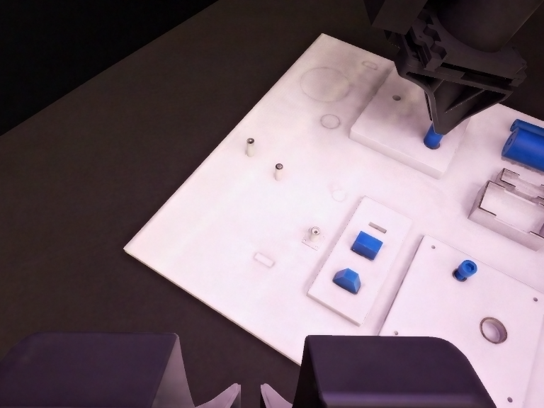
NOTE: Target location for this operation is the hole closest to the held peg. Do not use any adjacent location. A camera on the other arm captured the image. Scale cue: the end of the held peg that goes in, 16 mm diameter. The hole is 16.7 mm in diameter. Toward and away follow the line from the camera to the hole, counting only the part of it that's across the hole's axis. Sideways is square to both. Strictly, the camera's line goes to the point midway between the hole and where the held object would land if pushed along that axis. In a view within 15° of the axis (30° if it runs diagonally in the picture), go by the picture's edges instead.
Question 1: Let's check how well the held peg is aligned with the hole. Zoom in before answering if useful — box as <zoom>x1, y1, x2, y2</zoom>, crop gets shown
<zoom>370, 80, 470, 180</zoom>
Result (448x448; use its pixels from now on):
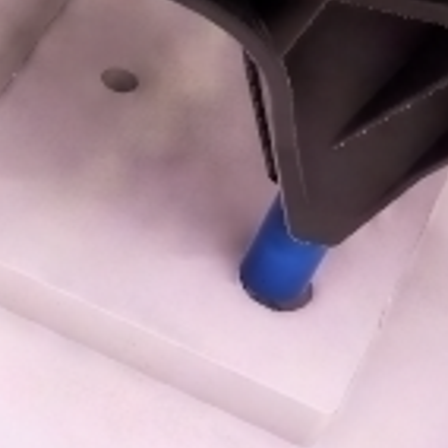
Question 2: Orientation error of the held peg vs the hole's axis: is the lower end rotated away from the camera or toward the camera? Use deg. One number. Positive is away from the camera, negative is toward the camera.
0
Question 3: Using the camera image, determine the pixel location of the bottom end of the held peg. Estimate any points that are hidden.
(272, 276)
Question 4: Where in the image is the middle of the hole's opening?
(276, 283)
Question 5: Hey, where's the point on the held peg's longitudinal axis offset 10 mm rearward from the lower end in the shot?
(289, 247)
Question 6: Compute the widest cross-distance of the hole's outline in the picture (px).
75 px
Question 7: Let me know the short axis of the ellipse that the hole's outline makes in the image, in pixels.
51 px
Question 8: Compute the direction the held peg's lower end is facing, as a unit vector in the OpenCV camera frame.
[-0.04, 0.54, 0.84]
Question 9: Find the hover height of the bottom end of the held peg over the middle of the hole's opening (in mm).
2 mm
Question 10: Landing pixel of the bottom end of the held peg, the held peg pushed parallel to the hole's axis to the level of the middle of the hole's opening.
(269, 281)
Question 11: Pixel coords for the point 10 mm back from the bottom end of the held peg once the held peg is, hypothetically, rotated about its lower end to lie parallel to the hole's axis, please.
(288, 247)
